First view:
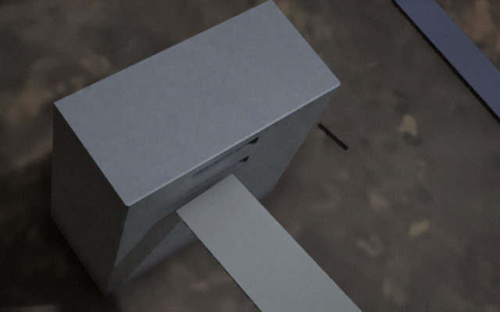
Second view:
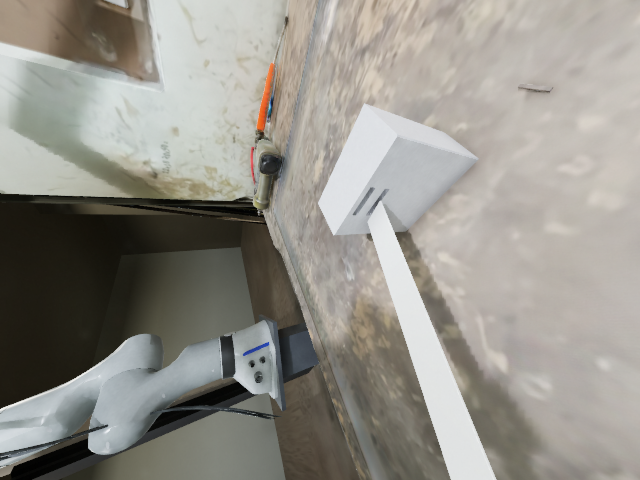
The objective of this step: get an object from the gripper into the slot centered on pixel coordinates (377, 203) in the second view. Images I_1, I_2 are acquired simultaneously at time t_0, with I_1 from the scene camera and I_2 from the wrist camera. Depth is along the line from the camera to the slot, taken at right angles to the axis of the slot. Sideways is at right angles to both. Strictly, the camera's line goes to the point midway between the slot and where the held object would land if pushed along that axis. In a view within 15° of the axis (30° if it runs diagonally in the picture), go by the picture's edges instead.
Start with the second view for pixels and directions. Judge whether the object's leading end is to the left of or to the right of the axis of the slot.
Left
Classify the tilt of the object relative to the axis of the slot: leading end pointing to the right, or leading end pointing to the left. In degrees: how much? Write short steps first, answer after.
Leading end at [373, 211]
50 mm back along its center line: [397, 275]
If it were straight, that would be at [415, 273]
The difference has a component of 15.3 px to the left
At about 1.85 px/mm, that's 15.3 / 1.85 = 8.3 mm
Its rear end leans asin(8.3 / 50) = 10° that way, so its leading end points to the right
Answer: Right, 10 deg
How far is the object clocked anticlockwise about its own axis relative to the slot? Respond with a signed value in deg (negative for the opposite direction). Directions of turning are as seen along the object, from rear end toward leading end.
+8
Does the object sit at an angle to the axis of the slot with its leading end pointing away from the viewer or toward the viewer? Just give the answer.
Away
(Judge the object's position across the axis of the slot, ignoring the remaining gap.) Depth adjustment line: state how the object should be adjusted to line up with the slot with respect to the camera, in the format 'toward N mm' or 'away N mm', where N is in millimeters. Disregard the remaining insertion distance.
toward 3.9 mm
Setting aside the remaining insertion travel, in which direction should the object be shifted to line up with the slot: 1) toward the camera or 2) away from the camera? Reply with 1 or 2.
1
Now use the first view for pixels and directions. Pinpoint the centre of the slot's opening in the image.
[216, 176]
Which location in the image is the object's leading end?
[204, 192]
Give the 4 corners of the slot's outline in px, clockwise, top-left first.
[185, 192], [249, 155], [246, 161], [182, 198]
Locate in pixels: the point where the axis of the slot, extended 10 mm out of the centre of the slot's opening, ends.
[236, 202]
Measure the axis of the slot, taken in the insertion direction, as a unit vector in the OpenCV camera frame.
[-0.59, -0.77, 0.24]
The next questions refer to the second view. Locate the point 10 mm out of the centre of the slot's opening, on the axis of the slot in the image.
[384, 213]
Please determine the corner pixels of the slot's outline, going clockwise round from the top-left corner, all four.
[385, 188], [389, 189], [370, 215], [365, 215]
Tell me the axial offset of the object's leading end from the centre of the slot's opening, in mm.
2.2 mm
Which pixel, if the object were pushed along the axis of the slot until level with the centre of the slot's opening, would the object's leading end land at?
[372, 209]
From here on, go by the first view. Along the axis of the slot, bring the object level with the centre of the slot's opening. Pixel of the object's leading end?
[199, 187]
